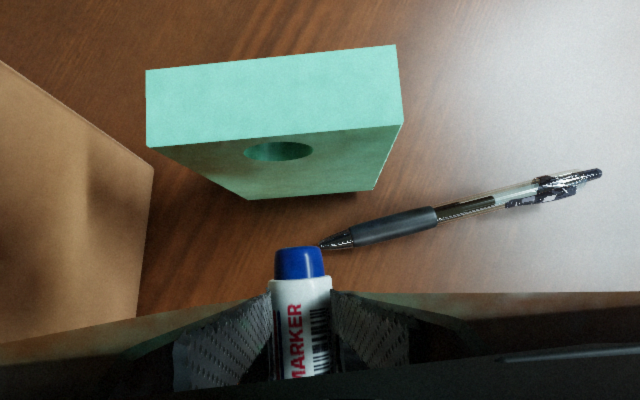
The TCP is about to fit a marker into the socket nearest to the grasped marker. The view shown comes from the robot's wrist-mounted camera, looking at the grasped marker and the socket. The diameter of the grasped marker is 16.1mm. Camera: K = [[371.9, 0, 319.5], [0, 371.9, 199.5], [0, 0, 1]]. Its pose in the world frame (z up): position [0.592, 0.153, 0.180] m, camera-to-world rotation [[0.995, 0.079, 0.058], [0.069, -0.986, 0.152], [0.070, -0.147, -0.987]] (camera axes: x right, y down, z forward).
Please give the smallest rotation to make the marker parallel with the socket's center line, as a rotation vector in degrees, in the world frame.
[1, 0, 0]
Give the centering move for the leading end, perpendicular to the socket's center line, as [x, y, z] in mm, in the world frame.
[-3.3, -0.5, -2.1]
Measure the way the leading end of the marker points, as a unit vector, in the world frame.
[-0.15, 0.99, -0.01]
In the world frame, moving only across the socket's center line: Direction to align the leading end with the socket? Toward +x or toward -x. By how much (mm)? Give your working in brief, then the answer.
Move to the right ≈ -3.3 mm, along [0.99, 0.14, -0.01]
Move further from the camera ≈ 2.1 mm, along [-0.01, 0.00, -1.00]
x: -3.3 × 0.99 + 2.1 × -0.01 = -3.3 mm
Answer: -x, 3.3 mm
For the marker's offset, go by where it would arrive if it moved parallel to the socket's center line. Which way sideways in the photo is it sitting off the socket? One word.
right
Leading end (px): [297, 246]
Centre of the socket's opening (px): [279, 152]
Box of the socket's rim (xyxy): [243, 141, 313, 161]
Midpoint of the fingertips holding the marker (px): [303, 320]
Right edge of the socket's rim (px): [313, 150]
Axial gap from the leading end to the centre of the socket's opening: 25.8 mm
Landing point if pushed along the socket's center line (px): [291, 149]
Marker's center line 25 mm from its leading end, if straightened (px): [303, 348]
